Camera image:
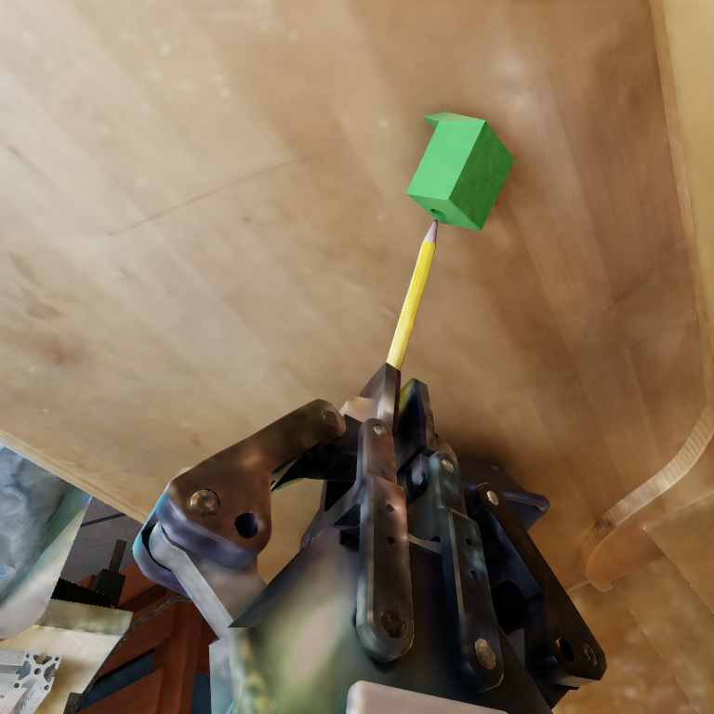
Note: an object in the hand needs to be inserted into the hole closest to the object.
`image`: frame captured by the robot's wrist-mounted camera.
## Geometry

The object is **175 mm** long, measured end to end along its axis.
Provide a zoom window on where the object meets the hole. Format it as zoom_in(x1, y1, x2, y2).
zoom_in(380, 190, 480, 290)
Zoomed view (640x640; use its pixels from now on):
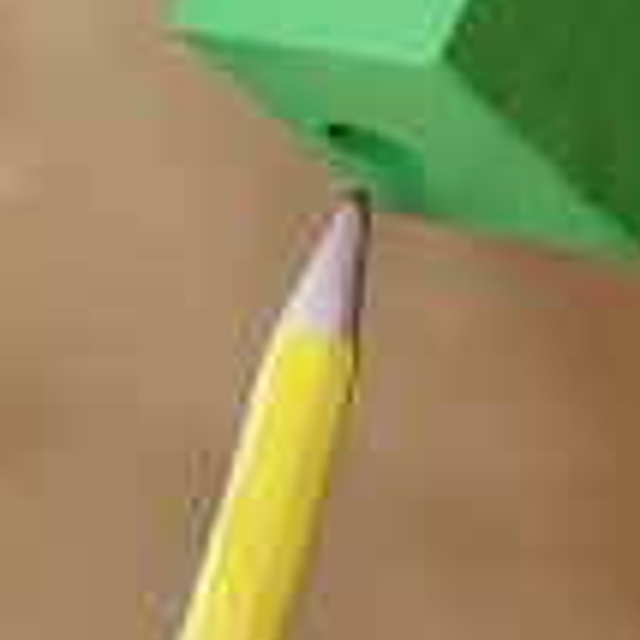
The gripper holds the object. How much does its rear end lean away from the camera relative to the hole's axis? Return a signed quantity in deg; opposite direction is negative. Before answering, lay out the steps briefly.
If it were straight, the object would be seen about 76° from end-on
It's seen about 51° from end-on
Its rear end leans 76 - 51 = 25° towards the camera, so its leading end points away from the camera
Final answer: -25
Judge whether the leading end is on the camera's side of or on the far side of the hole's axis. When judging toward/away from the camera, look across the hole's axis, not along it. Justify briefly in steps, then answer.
Leading end at (359, 194), hole at (374, 149)
Gap along the axis ≈ 2.2 mm
Pushed straight in, it lands at (372, 168)
Its miss has a component of 18.3 px away from the camera
Scale that way ≈ 3.57 px/mm
Offset = 18.3 / 3.57 = 5.1 mm
Final answer: Far side
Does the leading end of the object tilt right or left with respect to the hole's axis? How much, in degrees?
7 degrees left
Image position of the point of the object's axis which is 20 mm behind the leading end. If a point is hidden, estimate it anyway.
(296, 399)
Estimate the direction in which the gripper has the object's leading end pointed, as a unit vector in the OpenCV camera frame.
[0.30, -0.89, 0.33]
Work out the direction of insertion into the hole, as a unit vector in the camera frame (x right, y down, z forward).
[0.42, -0.90, -0.10]
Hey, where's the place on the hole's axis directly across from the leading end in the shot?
(361, 176)
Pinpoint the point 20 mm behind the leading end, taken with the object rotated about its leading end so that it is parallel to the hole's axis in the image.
(248, 427)
